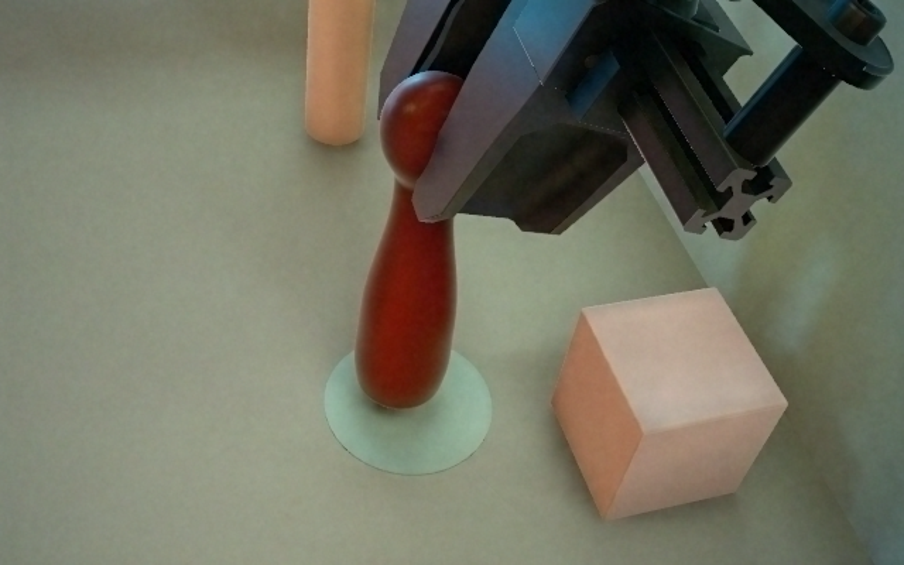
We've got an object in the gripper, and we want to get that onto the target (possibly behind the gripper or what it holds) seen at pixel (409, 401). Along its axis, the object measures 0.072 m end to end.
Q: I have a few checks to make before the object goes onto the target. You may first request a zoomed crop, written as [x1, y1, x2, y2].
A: [160, 140, 580, 560]
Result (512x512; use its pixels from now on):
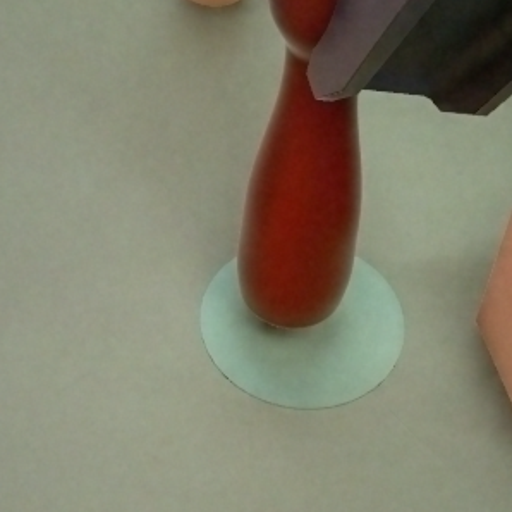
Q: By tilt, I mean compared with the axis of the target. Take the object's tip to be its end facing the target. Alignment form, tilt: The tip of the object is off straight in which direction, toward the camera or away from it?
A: The tip is off straight by 2° toward the camera.
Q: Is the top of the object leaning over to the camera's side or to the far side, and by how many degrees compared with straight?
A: To the far side, 2 degrees.
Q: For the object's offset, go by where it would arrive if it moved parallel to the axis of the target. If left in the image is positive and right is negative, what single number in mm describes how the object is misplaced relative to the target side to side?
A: +3 mm
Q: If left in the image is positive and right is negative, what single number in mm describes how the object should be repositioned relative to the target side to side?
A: -3 mm
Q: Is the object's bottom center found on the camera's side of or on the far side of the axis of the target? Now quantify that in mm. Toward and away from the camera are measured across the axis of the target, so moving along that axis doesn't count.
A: Far side, 3 mm
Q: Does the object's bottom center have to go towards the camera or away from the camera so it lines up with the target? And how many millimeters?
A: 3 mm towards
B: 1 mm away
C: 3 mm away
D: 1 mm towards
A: A
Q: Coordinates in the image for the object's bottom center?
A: (290,290)
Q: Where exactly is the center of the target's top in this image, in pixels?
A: (303,319)
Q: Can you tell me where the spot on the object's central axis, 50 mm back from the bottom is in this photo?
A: (323,60)
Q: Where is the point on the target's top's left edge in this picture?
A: (201,303)
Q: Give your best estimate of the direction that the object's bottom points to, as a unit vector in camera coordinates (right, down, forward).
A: [-0.13, 0.70, 0.71]
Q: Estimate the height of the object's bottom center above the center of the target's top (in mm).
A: 3 mm
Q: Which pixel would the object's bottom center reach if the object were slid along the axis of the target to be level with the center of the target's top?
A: (289,301)
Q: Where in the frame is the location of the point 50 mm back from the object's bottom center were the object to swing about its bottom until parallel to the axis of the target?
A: (324,67)
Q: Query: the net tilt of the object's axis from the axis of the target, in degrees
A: 2°
